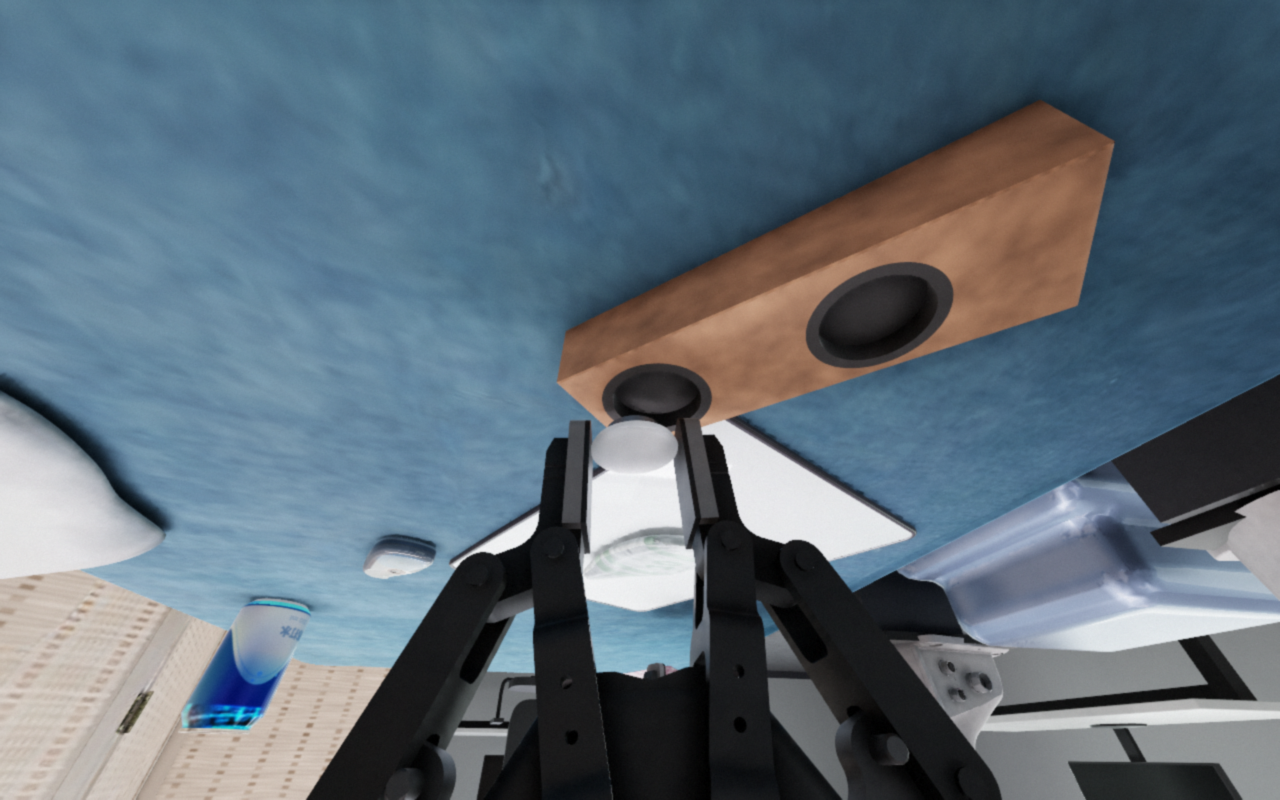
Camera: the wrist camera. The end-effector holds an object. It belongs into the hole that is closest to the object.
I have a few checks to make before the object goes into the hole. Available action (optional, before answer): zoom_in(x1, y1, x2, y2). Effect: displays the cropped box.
zoom_in(510, 270, 750, 510)
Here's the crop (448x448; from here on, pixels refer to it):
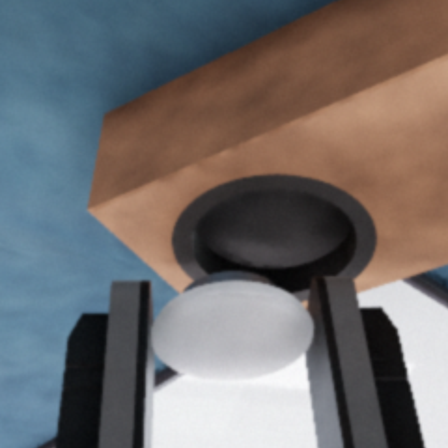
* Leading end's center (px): [230, 301]
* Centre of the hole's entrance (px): [273, 245]
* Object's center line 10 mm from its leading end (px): [233, 347]
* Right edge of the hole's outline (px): [356, 245]
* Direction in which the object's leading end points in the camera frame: [-0.06, -0.78, 0.62]
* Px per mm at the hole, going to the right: 5.0
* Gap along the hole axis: 13.8 mm
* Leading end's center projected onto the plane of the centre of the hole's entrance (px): [231, 244]
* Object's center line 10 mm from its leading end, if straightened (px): [229, 347]
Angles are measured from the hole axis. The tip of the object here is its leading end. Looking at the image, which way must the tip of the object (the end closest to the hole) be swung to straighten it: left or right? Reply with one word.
right
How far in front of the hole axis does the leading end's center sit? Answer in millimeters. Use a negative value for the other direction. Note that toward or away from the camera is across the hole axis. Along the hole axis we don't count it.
0.4
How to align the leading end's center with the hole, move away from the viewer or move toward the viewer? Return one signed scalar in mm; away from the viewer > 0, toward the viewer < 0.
0.4
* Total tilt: 4°
